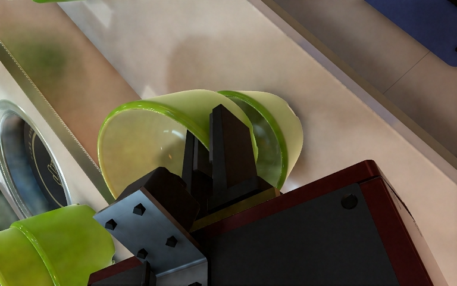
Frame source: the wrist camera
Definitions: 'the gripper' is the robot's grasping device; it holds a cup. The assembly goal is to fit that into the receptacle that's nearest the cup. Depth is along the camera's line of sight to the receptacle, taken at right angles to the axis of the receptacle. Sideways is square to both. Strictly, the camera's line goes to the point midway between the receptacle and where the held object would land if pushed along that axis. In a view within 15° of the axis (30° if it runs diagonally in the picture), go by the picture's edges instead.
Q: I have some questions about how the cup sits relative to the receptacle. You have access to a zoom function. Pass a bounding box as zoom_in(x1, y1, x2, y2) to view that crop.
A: zoom_in(60, 0, 330, 270)
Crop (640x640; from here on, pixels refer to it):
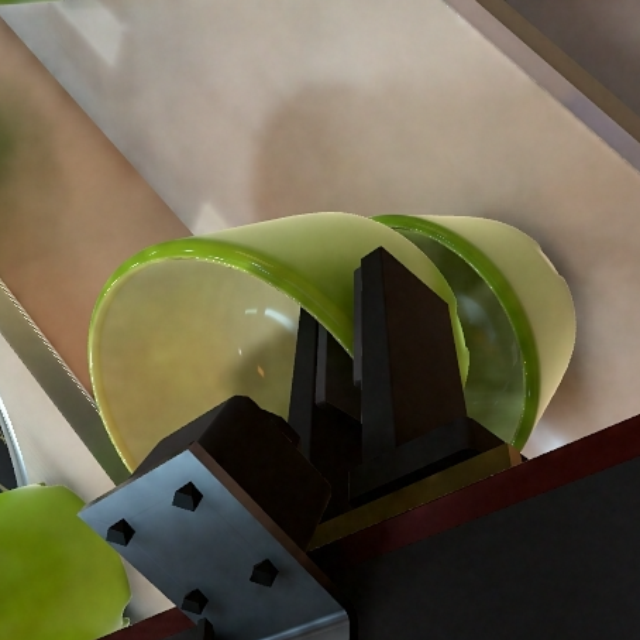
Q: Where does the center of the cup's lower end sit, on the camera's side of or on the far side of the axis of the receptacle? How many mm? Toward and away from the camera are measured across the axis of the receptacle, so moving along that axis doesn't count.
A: far side, 1.2 mm
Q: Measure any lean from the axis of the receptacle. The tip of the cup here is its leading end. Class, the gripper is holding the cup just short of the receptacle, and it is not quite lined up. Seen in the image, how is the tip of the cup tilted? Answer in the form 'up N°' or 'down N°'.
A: up 10°
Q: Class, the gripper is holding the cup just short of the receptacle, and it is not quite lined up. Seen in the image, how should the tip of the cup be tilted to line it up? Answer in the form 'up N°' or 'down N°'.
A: down 10°
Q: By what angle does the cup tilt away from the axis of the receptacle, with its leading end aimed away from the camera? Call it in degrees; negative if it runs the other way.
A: +4
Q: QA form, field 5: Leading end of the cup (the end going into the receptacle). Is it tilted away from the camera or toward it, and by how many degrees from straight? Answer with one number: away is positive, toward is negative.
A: 4°
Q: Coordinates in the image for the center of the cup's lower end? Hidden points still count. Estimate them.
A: [352, 333]
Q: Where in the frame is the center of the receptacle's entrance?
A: [396, 364]
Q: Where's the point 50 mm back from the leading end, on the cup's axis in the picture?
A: [273, 402]
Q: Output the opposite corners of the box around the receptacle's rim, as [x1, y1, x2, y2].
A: [294, 229, 522, 488]
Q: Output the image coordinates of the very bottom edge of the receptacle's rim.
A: [458, 486]
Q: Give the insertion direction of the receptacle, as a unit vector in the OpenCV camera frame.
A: [0.56, -0.28, 0.78]
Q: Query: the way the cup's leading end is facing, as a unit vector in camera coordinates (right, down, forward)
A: [0.42, -0.42, 0.81]
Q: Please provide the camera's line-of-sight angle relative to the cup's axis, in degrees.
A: 39 degrees
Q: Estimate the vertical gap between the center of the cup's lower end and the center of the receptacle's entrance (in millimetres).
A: 13.1 mm
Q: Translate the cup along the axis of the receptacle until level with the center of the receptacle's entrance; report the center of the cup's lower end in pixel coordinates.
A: [373, 324]
